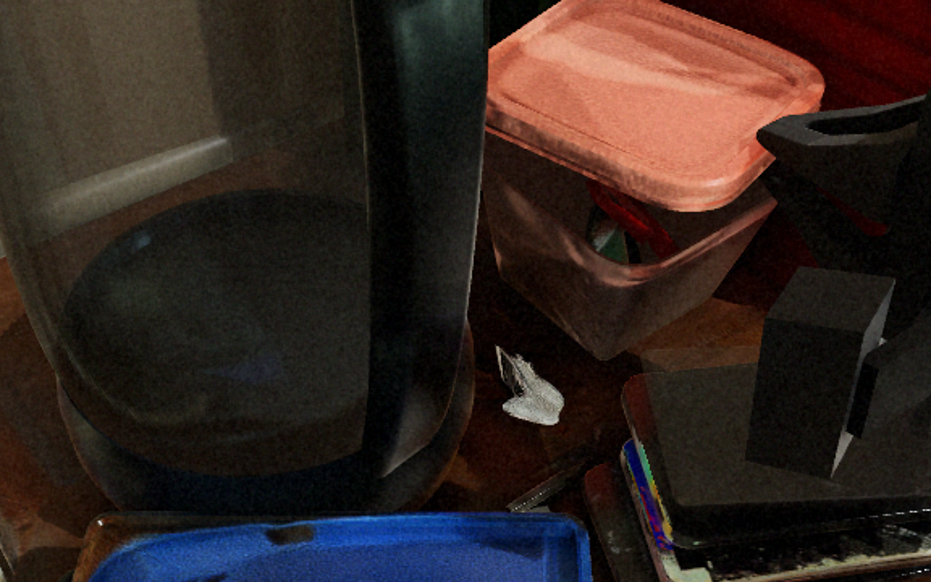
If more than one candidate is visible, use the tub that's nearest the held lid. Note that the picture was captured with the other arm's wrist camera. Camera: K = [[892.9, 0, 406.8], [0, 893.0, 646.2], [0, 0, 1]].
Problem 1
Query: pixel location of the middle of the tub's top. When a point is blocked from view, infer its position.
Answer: (631, 160)
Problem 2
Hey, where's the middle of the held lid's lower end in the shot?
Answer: (640, 100)
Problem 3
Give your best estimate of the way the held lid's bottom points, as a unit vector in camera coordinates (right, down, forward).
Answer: [-0.03, 0.51, 0.86]
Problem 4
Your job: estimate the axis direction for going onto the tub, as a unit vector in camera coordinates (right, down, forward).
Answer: [0.01, 0.47, 0.88]
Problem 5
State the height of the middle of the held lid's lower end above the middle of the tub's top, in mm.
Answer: 27
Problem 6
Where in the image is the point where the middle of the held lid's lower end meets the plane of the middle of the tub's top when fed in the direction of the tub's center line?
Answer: (624, 172)
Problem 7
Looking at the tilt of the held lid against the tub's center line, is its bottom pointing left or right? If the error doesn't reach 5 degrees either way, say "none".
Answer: none
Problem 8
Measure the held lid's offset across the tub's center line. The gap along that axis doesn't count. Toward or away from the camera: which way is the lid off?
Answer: Toward the camera
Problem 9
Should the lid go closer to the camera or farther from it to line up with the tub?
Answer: Farther
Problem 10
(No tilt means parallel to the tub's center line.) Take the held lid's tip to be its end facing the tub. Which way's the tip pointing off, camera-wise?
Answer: Toward the camera.
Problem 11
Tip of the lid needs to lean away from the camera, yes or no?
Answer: Yes
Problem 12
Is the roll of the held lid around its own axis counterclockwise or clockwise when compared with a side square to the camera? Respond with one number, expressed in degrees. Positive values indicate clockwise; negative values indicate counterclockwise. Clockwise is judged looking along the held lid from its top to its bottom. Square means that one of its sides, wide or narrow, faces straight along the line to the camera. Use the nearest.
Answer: 23
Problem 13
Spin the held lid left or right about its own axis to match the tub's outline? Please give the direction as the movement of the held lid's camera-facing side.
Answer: left
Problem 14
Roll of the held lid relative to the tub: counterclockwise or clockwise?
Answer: counterclockwise
